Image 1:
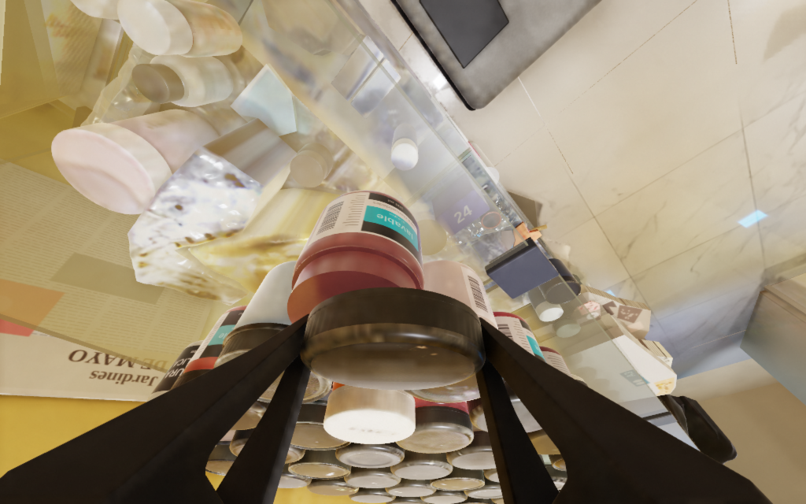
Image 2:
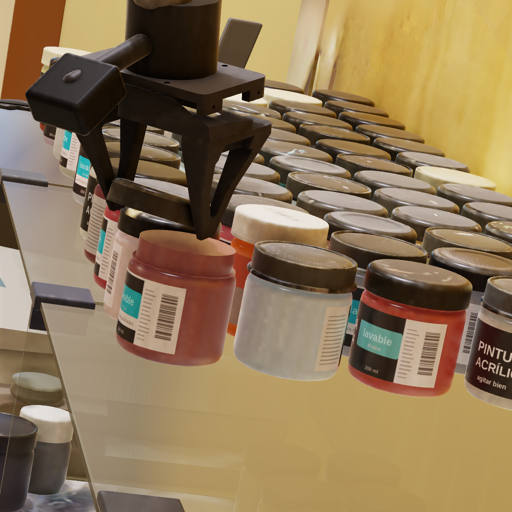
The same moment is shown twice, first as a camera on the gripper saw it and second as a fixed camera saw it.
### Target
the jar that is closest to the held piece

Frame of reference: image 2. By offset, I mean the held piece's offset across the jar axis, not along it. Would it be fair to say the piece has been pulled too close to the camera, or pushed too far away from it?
pushed
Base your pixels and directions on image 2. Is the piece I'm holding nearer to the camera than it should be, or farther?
It's farther than it should be.
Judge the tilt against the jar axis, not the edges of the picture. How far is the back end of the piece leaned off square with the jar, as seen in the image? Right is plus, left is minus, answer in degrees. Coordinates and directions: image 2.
7°
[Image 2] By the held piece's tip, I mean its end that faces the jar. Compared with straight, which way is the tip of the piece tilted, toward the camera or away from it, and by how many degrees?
Toward the camera, 10°
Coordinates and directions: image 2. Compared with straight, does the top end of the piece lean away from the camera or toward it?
away
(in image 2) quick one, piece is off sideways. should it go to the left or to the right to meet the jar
to the right
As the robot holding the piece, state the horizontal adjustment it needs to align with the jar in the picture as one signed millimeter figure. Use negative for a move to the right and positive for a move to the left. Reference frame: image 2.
-20.6 mm
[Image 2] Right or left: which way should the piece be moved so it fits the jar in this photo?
right
